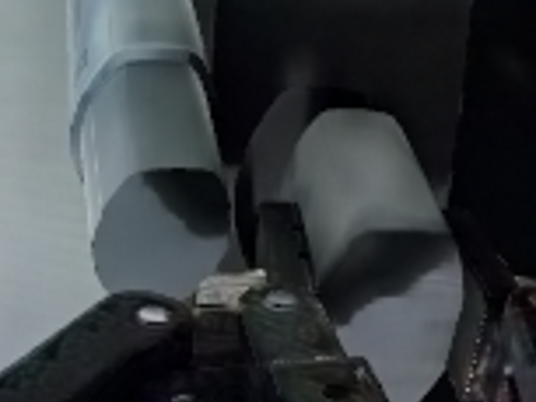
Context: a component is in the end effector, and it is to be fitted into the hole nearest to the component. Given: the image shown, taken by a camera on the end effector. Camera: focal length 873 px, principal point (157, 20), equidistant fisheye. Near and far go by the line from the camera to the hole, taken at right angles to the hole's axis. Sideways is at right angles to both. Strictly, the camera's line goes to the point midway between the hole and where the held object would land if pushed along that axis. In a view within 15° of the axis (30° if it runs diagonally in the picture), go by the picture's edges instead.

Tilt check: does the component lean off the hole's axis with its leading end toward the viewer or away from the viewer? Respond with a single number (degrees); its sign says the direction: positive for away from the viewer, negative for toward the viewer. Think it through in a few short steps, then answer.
If it were straight, the component would be seen about 21° from end-on
It's seen about 32° from end-on
Its back end leans 32 - 21 = 11° away from the viewer, so its leading end points toward the viewer
=> -11
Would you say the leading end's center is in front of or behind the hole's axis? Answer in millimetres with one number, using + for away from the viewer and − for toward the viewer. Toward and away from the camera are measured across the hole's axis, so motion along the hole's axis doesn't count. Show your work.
Leading end at (340, 206), hole at (313, 197)
Gap along the axis ≈ 13.1 mm
Pushed straight in, it lands at (332, 188)
Its miss has a component of 0.1 px toward the viewer
Scale that way ≈ 4.05 px/mm
Offset = 0.1 / 4.05 = 0.0 mm
=> 0.0
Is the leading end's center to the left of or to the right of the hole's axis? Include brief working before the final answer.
Leading end at (340, 206), hole at (313, 197)
Gap along the axis ≈ 13.1 mm
Pushed straight in, it lands at (332, 188)
Its miss has a component of 20.5 px to the right
Scale that way ≈ 4.34 px/mm
Offset = 20.5 / 4.34 = 4.7 mm
=> right
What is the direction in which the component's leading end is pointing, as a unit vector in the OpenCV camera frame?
[0.03, -0.32, 0.95]
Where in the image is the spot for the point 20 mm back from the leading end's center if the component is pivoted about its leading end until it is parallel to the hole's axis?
(356, 239)
